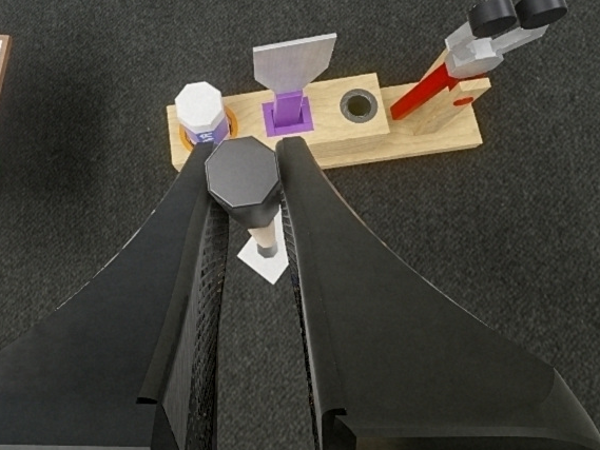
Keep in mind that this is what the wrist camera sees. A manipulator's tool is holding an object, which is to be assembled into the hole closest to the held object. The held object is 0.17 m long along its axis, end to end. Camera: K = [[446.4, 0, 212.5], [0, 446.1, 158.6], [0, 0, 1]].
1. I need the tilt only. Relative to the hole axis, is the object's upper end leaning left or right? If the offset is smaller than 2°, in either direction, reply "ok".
ok
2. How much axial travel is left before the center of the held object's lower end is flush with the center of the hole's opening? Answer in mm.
Unclear from nearly end-on: roughly 23 to 51 mm. A look from the side would settle it.
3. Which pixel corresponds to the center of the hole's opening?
(267, 247)
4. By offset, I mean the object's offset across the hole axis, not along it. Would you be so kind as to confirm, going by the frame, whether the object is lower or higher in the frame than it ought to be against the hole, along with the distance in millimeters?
Higher, 3.5 mm
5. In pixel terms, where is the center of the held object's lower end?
(266, 238)
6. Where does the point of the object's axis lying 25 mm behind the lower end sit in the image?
(264, 234)
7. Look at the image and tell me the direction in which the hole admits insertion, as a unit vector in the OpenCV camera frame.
[0.12, 0.25, 0.96]
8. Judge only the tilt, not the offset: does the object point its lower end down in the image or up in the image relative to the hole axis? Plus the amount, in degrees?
0°
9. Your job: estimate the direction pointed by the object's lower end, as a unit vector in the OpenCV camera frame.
[0.14, 0.24, 0.96]
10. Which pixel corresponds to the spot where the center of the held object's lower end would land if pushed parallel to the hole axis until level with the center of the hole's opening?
(266, 241)
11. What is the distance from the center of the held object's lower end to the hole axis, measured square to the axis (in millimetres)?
3.5
